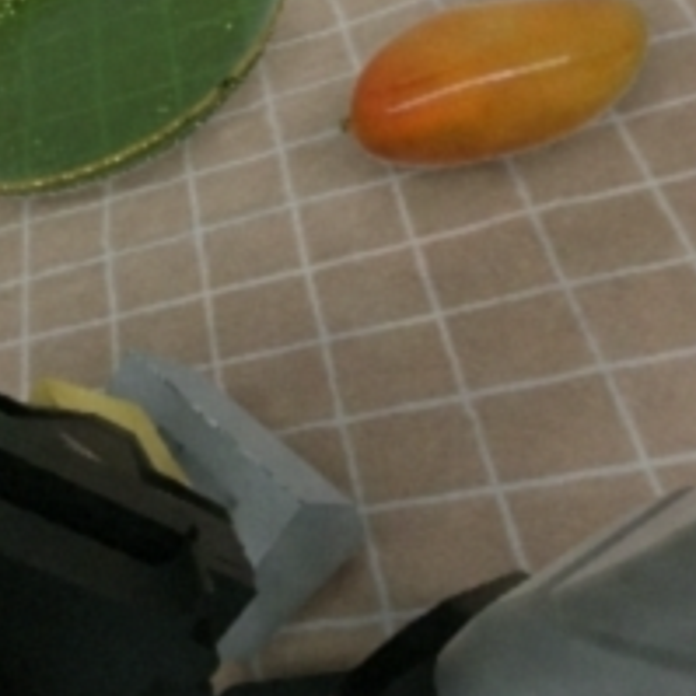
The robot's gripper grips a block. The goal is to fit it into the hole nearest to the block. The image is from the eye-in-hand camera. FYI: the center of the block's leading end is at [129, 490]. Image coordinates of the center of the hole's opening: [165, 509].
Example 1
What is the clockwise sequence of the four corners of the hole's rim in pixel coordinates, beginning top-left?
[160, 423], [241, 502], [171, 601], [99, 516]
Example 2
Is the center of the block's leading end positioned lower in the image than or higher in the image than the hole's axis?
Higher
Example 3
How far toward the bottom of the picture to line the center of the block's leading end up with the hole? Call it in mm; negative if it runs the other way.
+5.3
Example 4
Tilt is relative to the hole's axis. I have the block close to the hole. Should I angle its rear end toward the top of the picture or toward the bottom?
Bottom
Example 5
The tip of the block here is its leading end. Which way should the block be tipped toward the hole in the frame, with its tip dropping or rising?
rising
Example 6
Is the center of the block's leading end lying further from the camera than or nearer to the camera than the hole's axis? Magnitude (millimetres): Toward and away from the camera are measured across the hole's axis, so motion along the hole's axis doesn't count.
Nearer, 10.0 mm
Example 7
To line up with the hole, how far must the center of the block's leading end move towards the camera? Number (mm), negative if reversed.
-10.0
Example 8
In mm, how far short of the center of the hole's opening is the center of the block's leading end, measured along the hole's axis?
30.5 mm
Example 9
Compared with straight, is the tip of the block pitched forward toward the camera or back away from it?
The tip is pitched forward toward the camera.
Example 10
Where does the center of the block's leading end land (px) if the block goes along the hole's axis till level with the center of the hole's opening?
[192, 493]
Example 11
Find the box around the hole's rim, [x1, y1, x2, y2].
[99, 423, 241, 601]
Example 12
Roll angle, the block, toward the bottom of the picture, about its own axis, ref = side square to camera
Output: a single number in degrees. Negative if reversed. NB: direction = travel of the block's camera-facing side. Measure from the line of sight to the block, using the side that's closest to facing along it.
+31
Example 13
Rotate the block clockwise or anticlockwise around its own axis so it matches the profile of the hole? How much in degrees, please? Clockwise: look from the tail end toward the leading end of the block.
Anticlockwise, 3°
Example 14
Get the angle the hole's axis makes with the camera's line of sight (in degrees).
37°
